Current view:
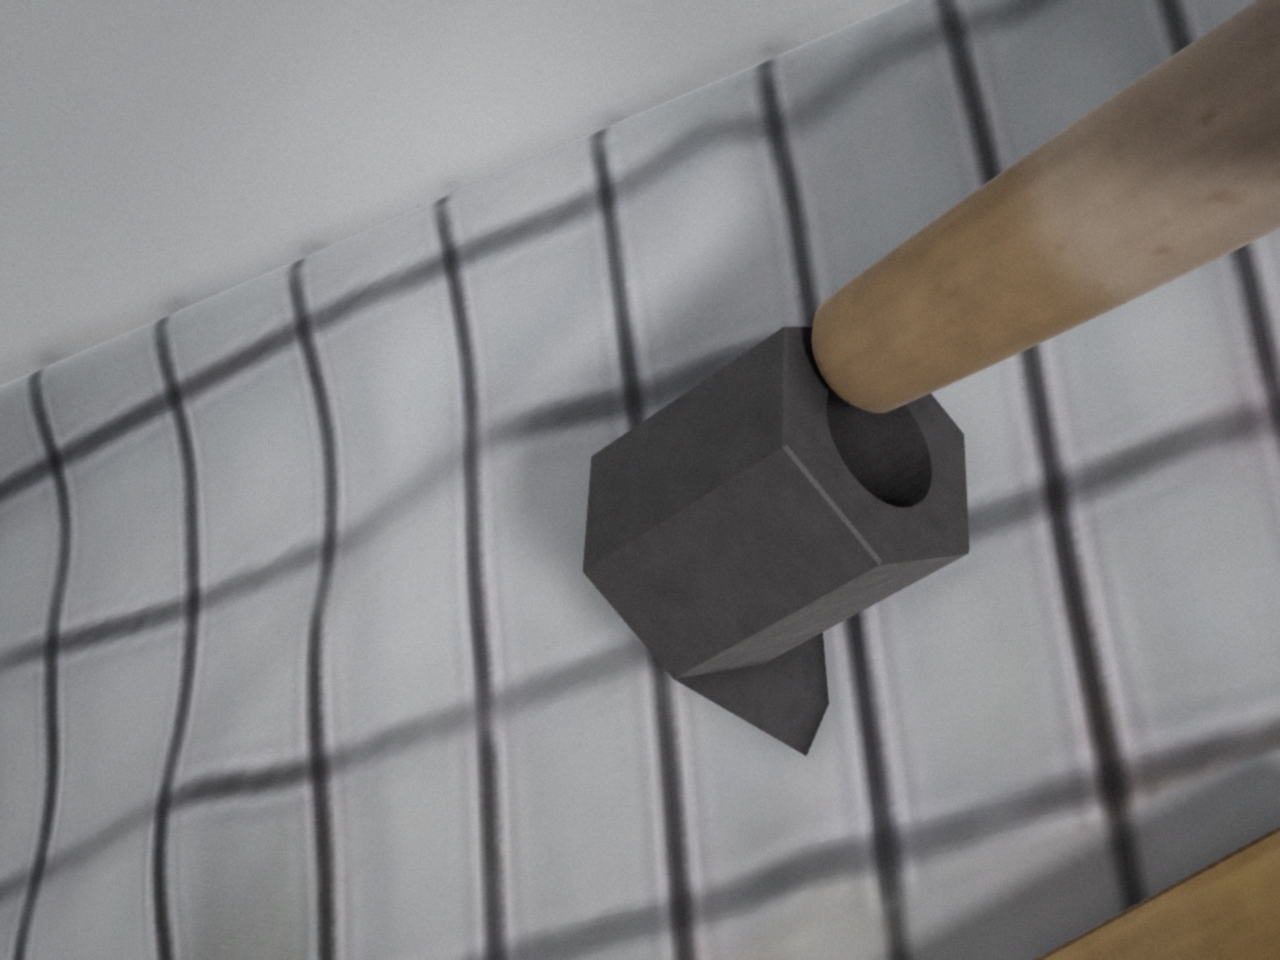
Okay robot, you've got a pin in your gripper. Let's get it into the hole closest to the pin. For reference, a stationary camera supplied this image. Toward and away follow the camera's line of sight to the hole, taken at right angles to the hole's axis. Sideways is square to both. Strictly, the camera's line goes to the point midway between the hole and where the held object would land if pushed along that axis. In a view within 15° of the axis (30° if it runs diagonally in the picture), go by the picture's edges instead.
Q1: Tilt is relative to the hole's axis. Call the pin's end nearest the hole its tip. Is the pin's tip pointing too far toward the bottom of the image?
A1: No
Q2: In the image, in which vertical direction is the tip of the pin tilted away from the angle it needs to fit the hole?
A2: Up
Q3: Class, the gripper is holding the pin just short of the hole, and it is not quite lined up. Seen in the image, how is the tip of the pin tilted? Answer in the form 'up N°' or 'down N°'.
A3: up 2°
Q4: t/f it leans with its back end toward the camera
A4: true
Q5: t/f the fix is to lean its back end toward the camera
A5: false
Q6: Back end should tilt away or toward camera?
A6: away
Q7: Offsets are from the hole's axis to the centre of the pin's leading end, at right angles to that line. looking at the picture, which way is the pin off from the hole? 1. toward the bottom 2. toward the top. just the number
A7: 2
